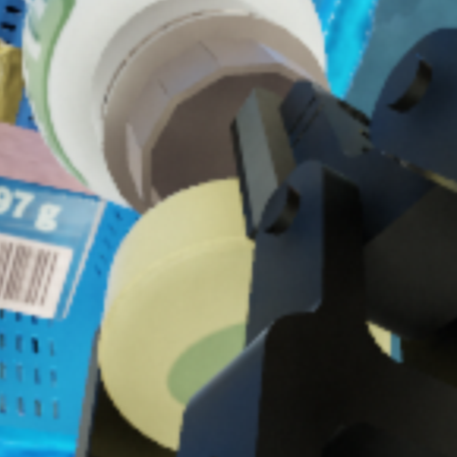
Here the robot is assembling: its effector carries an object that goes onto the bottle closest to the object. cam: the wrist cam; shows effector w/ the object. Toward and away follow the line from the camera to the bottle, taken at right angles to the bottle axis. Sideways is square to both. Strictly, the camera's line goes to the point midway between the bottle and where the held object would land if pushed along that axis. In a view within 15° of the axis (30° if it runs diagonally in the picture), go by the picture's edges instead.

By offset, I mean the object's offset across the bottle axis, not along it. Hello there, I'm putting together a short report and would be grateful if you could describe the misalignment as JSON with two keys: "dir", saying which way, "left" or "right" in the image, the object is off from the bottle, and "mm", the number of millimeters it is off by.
{"dir": "left", "mm": 11}

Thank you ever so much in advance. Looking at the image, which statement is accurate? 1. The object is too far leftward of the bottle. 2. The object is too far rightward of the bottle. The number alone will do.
1

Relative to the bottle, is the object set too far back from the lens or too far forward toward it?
Too far back from the lens, 12 mm.

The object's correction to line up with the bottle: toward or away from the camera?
Toward

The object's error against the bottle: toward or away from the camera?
Away

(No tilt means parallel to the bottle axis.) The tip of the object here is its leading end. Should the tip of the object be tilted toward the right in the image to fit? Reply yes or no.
no
